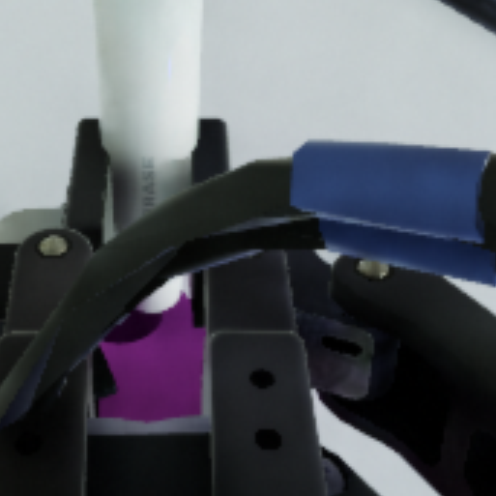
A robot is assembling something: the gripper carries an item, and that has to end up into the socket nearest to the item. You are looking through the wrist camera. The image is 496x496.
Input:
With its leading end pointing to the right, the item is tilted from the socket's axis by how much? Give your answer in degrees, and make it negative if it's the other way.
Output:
+1
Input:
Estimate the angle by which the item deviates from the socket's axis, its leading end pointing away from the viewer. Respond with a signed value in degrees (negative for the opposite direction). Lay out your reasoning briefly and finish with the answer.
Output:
If it were straight, the item would be seen about 50° from end-on
It's seen about 33° from end-on
Its tail end leans 50 - 33 = 17° toward the viewer, so its leading end points away from the viewer
So: +17
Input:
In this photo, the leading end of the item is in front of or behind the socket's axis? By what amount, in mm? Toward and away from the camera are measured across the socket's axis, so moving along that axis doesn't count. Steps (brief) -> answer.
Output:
Leading end at [152, 289], socket at [120, 313]
Gap along the axis ≈ 3.2 mm
Pushed straight in, it lands at [152, 300]
Its miss has a component of 12.2 px away from the viewer
Scale that way ≈ 2.96 px/mm
Offset = 12.2 / 2.96 = 4.1 mm
So: Behind, 4.1 mm
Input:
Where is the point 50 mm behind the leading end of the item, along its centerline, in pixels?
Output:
[149, 140]
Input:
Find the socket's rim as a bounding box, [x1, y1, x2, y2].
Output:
[77, 286, 162, 343]
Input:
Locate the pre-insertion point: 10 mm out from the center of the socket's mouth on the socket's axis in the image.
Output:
[118, 279]
